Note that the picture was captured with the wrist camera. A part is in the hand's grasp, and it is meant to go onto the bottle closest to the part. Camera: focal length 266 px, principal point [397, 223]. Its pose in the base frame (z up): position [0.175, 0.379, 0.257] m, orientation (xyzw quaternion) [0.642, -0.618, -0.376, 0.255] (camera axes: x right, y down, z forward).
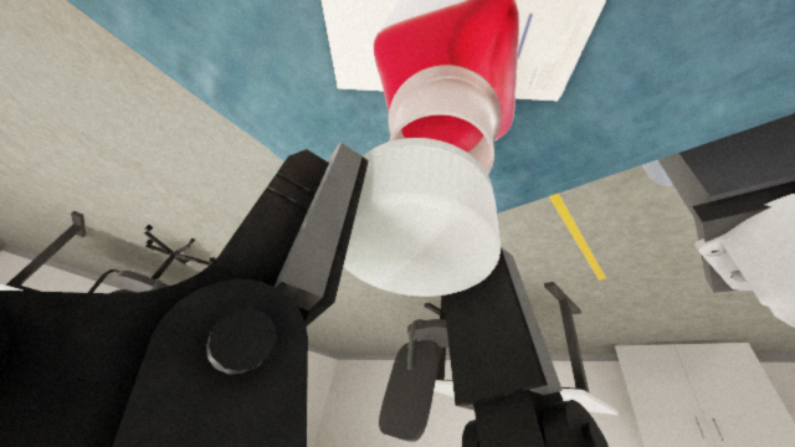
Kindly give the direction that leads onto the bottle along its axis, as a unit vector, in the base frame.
[0.00, 0.00, -1.00]

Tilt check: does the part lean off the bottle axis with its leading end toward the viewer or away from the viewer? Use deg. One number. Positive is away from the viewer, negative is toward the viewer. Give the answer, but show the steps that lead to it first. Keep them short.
Leading end at [417, 202]
10 mm back along its center line: [414, 229]
If it were straight, that would be at [412, 230]
The difference has a component of 1.5 px toward the viewer
At about 2.22 px/mm, that's 1.5 / 2.22 = 0.7 mm
Its back end leans asin(0.7 / 10) = 4° that way, so its leading end points away from the viewer
Answer: 4

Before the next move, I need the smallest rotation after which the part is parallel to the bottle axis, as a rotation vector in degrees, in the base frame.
[-2, -4, 0]

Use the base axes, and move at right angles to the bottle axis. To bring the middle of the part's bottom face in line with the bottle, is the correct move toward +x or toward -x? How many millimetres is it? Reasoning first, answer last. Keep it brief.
Move to the right ≈ 4.4 mm, along [-0.05, -1.00, 0.00]
Move away from the viewer ≈ 0.1 mm, along [-1.00, 0.05, 0.00]
x: 4.4 × -0.05 + 0.1 × -1.0 = -0.3 mm
Answer: 0.3 mm -x

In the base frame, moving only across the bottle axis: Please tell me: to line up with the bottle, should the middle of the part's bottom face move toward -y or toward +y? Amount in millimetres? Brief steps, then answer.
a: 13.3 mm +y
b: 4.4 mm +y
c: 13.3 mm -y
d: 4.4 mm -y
Move to the right ≈ 4.4 mm, along [-0.05, -1.00, 0.00]
Move away from the viewer ≈ 0.1 mm, along [-1.00, 0.05, 0.00]
y: 4.4 × -1.0 + 0.1 × 0.05 = -4.4 mm
Answer: d
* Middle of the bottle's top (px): [438, 161]
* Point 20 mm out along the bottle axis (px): [432, 208]
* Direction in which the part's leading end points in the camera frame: [0.13, -0.75, 0.64]
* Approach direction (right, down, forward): [0.17, -0.79, 0.59]
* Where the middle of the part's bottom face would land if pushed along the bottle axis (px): [424, 159]
